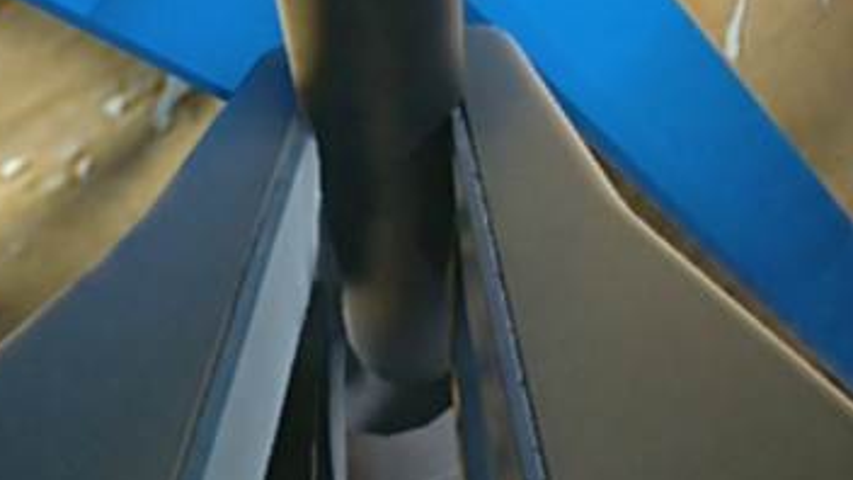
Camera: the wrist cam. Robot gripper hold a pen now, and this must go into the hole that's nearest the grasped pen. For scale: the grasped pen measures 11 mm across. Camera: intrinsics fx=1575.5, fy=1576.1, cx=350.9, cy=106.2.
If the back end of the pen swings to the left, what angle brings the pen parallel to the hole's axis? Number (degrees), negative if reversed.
+1

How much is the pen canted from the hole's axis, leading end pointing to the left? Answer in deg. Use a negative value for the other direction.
+1

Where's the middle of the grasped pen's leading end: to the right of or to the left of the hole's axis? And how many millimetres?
right, 2.5 mm

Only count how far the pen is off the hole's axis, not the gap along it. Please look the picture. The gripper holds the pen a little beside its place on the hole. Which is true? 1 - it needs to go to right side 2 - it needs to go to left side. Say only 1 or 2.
2

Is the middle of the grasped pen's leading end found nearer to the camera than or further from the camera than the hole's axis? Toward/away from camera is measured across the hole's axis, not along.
further

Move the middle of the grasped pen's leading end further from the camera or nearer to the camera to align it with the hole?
nearer

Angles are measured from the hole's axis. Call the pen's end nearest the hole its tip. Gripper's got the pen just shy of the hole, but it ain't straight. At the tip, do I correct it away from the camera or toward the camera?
Toward

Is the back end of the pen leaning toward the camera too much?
Yes

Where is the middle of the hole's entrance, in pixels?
(388, 365)

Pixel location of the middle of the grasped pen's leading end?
(410, 330)

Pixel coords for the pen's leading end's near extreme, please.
(422, 388)

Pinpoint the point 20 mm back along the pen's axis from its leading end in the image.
(399, 233)

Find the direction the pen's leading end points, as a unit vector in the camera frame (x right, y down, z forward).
[0.08, 0.50, 0.86]

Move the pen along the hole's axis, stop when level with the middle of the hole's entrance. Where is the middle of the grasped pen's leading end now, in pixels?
(413, 343)
